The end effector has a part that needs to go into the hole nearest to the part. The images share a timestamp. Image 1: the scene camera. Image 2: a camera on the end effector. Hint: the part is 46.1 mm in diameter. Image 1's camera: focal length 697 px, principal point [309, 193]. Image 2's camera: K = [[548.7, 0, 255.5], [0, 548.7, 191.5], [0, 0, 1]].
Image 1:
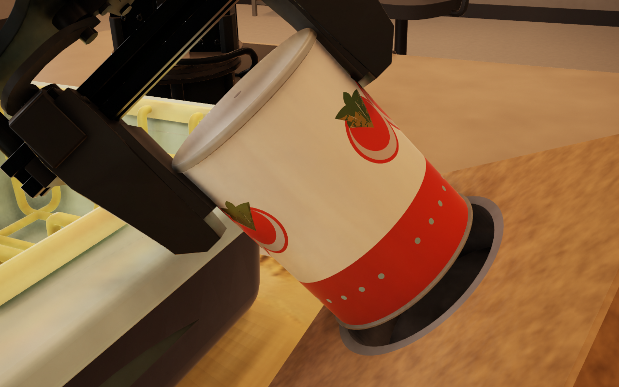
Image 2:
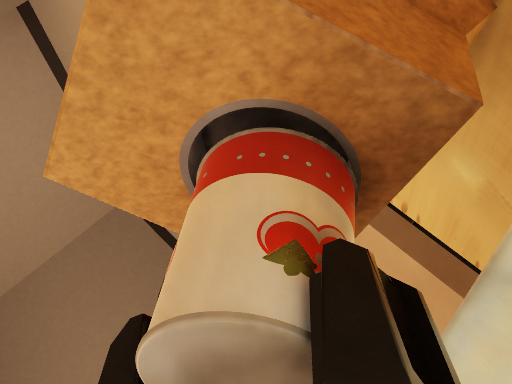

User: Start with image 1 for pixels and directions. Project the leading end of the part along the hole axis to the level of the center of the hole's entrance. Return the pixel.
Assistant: [409, 268]

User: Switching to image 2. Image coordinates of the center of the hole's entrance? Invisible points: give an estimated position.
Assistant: [268, 176]

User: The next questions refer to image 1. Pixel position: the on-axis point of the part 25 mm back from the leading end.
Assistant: [335, 193]

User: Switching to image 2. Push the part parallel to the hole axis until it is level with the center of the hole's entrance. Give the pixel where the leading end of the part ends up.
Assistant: [277, 183]

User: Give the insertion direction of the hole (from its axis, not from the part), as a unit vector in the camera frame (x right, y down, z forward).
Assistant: [0.15, -0.68, 0.72]

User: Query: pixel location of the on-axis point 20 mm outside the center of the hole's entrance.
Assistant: [258, 226]

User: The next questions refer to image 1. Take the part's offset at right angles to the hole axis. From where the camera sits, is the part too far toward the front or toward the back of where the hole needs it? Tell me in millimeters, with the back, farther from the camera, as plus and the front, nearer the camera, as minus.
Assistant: +4 mm

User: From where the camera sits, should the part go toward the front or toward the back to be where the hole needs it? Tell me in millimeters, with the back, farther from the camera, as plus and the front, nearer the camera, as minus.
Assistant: -4 mm

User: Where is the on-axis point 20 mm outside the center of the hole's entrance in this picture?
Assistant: [365, 218]

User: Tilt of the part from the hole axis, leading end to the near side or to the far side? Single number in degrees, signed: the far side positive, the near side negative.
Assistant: -0.2

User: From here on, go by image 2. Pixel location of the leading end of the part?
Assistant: [275, 192]

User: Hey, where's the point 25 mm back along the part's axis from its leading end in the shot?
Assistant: [264, 259]

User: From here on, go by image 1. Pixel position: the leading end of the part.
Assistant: [400, 258]

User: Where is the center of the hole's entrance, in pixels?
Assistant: [416, 271]
